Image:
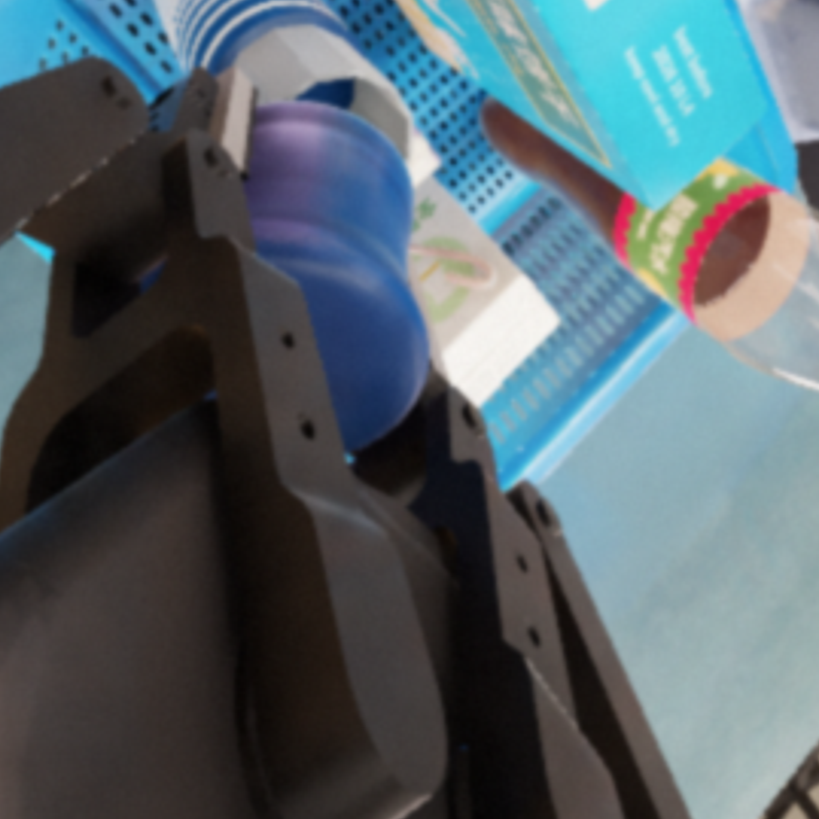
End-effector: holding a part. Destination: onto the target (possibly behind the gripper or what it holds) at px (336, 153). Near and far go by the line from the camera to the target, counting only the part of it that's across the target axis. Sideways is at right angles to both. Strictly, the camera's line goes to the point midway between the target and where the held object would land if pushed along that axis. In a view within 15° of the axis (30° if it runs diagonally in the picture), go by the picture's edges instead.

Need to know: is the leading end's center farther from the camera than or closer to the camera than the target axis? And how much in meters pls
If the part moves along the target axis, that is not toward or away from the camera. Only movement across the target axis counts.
Closer, 0.0062 m
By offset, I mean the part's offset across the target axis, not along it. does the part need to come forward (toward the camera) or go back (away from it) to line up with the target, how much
back, 6.2 mm
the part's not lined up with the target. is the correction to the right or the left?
to the right
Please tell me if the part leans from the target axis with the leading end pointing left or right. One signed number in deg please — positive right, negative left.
26
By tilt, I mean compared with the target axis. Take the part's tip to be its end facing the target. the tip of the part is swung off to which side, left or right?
right
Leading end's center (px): [300, 197]
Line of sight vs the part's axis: 42°
